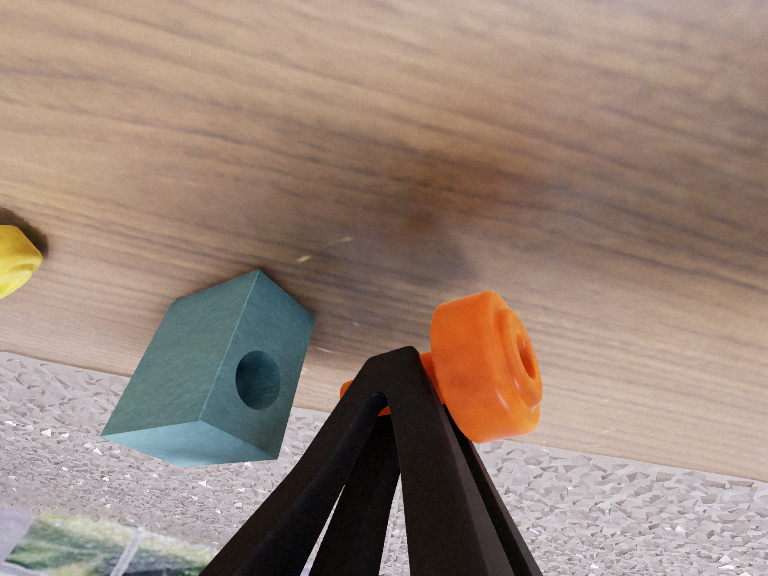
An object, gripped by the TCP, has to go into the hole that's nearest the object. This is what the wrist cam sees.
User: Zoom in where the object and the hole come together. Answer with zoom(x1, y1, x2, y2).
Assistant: zoom(140, 190, 510, 560)
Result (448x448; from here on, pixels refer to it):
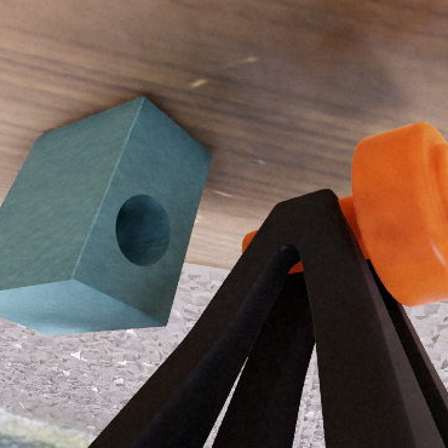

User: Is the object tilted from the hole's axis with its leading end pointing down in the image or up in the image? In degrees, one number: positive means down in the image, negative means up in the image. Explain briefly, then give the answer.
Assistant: Leading end at (253, 252)
30 mm back along its center line: (370, 223)
If it were straight, that would be at (373, 234)
The difference has a component of 11.2 px up in the image
At about 5.04 px/mm, that's 11.2 / 5.04 = 2.2 mm
Its tail end leans asin(2.2 / 30) = 4° that way, so its leading end points down in the image
Answer: 4

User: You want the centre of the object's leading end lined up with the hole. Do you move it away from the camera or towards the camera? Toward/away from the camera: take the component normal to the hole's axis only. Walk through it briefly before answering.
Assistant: Leading end at (253, 252), hole at (144, 229)
Gap along the axis ≈ 31.5 mm
Pushed straight in, it lands at (156, 267)
Its miss has a component of 7.3 px away from the camera
Scale that way ≈ 2.92 px/mm
Offset = 7.3 / 2.92 = 2.5 mm
Answer: towards

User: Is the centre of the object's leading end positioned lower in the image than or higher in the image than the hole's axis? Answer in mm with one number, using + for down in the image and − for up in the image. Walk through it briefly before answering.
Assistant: Leading end at (253, 252), hole at (144, 229)
Gap along the axis ≈ 31.5 mm
Pushed straight in, it lands at (156, 267)
Its miss has a component of 39.7 px down in the image
Scale that way ≈ 3.93 px/mm
Offset = 39.7 / 3.93 = 10.1 mm
Answer: 10.1

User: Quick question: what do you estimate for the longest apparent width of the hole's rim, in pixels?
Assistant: 72 px

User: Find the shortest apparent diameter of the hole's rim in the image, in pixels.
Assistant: 54 px

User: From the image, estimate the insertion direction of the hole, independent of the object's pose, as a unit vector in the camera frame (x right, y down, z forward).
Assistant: [-0.85, 0.25, 0.47]

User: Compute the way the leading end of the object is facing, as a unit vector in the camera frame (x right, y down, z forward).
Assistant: [-0.83, 0.32, 0.46]

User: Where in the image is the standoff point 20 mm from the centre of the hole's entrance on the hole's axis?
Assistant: (202, 217)
